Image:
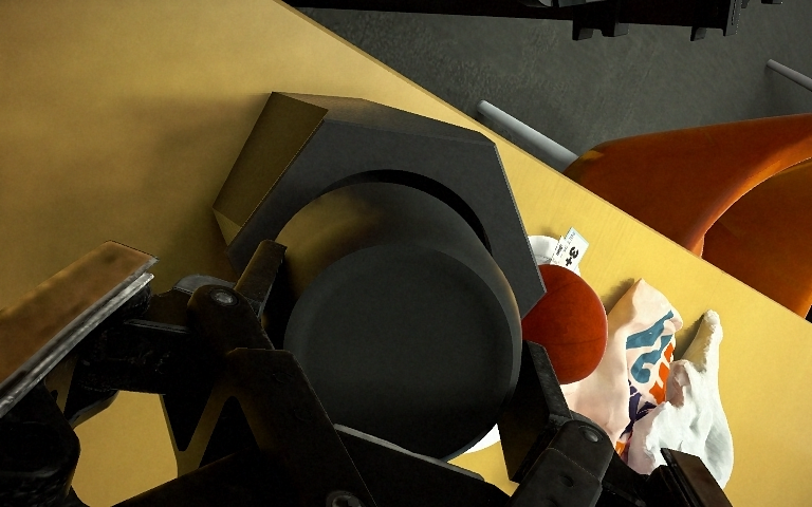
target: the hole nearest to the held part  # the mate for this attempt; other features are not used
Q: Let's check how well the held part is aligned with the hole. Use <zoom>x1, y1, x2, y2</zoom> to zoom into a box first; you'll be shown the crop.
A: <zoom>170, 57, 620, 507</zoom>
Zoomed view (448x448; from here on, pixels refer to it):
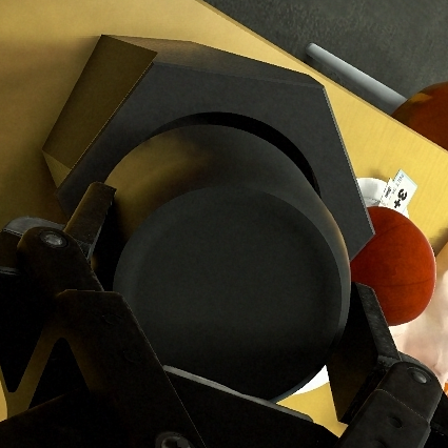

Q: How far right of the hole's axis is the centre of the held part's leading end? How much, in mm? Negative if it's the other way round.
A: -3.9

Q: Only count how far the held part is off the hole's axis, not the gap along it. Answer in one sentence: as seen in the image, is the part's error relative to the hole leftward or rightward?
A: Its error is leftward.

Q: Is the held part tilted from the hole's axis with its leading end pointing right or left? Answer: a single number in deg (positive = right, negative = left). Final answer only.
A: -3

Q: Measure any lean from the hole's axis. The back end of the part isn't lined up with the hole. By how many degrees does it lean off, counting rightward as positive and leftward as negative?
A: +3°

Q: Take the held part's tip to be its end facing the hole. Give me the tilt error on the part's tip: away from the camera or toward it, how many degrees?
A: Away from the camera, 10°

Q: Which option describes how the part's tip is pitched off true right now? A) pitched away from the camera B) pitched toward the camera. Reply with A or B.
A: A

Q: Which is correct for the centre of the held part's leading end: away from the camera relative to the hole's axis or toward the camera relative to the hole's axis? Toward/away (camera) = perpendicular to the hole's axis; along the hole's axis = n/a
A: toward
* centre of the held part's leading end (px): [209, 240]
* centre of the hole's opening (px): [218, 215]
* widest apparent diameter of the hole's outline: 210 px
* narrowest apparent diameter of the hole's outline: 195 px
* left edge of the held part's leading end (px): [89, 250]
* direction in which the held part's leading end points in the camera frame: [-0.10, -0.12, 0.99]
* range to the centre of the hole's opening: 24.6 cm
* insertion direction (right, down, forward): [-0.05, -0.30, 0.95]
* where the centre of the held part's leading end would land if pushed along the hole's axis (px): [208, 213]
